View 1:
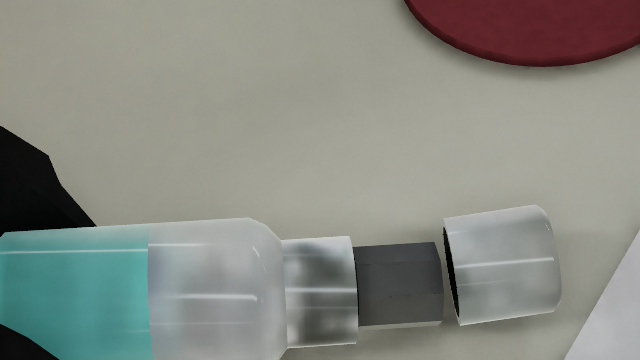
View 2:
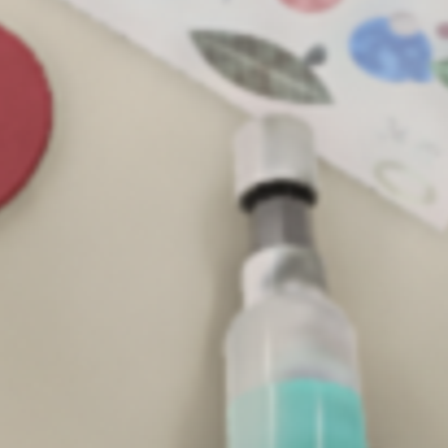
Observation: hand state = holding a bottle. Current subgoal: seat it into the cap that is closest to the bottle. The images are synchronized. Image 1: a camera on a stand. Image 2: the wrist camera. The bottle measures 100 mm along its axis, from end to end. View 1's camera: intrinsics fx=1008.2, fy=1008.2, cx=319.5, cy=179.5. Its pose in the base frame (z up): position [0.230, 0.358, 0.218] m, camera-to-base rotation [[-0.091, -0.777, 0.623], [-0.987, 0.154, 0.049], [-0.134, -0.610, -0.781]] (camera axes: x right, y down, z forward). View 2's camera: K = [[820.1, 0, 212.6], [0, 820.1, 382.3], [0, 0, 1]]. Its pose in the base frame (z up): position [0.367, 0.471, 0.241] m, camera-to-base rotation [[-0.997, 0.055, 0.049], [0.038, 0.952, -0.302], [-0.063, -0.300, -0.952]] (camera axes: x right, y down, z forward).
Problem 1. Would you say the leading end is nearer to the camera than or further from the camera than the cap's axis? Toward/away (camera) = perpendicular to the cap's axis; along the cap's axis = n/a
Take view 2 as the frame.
Further
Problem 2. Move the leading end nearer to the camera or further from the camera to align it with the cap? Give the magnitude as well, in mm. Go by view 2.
3.4 mm nearer
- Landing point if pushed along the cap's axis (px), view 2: (279, 205)
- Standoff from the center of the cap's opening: 3.8 mm
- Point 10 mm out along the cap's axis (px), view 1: (408, 278)
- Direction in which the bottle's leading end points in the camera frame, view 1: [1.00, -0.06, 0.07]
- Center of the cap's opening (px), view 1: (451, 271)
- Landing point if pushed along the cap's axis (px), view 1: (451, 281)
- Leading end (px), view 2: (280, 216)
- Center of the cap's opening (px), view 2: (278, 200)
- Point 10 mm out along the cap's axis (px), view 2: (280, 229)
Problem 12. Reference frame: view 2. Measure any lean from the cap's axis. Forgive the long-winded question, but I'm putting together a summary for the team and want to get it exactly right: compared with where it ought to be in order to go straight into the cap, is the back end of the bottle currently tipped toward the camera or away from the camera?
Toward
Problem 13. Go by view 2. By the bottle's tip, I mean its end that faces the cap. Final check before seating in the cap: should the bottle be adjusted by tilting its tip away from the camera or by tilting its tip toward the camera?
It should be adjusted by tilting its tip 9° toward the camera.
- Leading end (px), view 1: (435, 283)
